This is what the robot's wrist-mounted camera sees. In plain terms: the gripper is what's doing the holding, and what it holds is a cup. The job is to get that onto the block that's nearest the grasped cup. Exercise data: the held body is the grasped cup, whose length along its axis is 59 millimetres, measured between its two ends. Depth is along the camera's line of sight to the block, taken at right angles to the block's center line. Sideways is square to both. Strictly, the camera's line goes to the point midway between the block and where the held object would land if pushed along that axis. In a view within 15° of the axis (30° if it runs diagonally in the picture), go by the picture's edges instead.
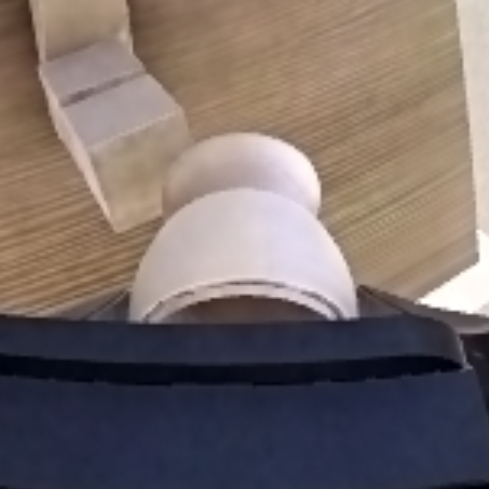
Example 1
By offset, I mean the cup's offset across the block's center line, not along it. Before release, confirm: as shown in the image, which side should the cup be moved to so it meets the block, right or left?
Left
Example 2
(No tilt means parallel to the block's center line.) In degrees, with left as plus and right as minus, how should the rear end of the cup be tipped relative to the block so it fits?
-24°
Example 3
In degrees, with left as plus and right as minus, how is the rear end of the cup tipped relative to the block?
+24°
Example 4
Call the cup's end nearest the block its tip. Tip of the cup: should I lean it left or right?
Left.
